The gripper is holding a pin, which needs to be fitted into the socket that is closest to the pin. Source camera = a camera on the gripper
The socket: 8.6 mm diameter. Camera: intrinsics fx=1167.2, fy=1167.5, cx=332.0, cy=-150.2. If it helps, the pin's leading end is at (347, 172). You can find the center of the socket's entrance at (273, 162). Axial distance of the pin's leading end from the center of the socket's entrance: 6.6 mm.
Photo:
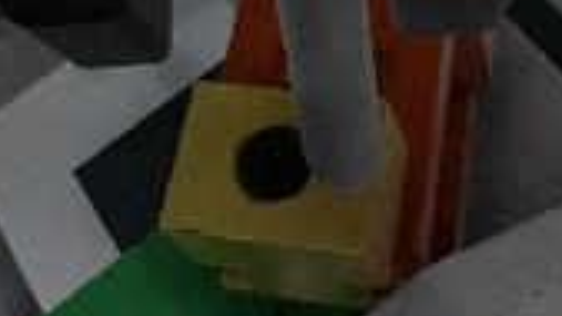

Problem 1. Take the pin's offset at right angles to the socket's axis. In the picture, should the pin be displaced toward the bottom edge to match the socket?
No
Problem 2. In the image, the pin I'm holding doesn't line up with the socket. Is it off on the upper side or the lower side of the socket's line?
lower
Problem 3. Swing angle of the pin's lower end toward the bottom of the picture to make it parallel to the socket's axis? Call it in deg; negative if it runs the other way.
-11
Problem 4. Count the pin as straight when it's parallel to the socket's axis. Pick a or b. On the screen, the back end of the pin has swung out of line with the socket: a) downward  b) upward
b
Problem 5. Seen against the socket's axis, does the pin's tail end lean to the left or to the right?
Right
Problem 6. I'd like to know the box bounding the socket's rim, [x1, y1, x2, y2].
[236, 126, 311, 200]
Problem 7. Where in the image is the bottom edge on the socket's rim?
(272, 201)
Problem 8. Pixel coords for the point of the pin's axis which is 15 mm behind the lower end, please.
(334, 90)
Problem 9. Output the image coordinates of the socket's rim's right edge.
(311, 159)
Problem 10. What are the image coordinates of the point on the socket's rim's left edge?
(236, 165)
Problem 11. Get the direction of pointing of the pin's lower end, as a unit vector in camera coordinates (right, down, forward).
[0.09, 0.72, 0.68]
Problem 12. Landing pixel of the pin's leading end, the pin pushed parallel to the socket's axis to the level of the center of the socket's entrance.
(358, 193)
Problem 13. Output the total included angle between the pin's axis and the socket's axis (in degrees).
13
